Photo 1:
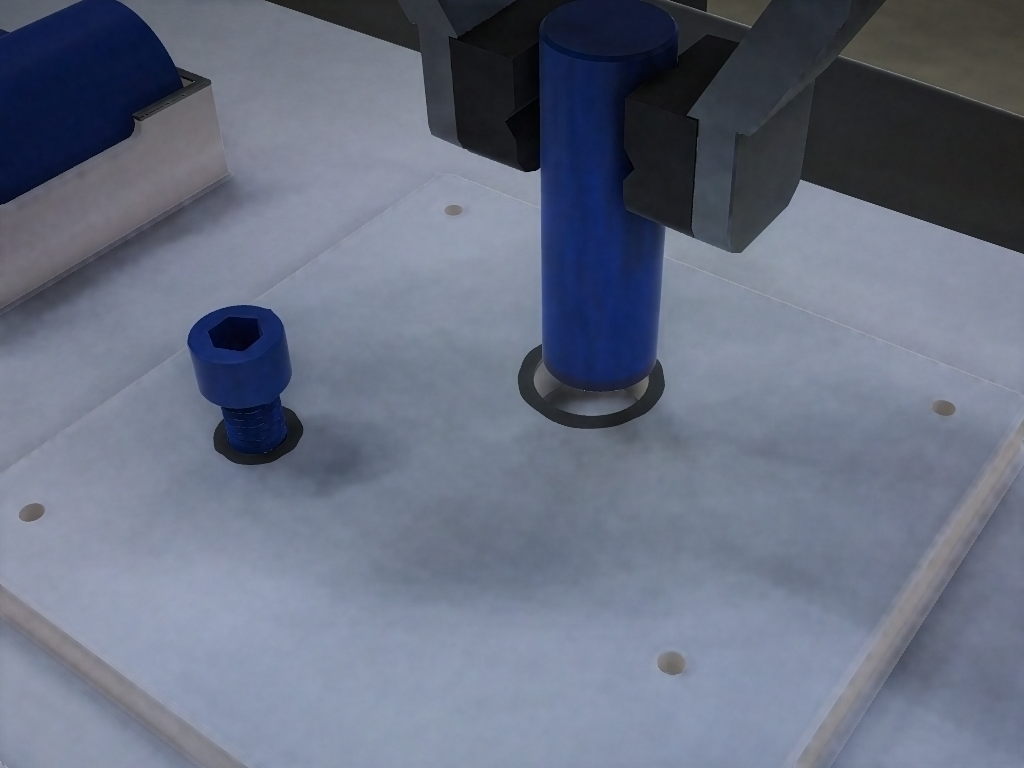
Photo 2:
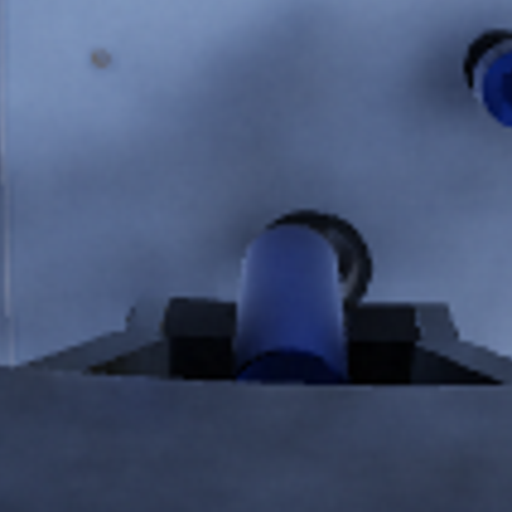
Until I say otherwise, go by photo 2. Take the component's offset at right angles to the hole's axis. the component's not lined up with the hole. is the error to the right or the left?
to the left
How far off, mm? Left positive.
3.6 mm
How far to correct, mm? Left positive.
-3.6 mm
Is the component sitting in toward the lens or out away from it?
in
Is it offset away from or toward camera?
Toward
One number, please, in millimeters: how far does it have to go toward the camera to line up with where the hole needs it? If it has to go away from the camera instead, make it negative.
-3.9 mm
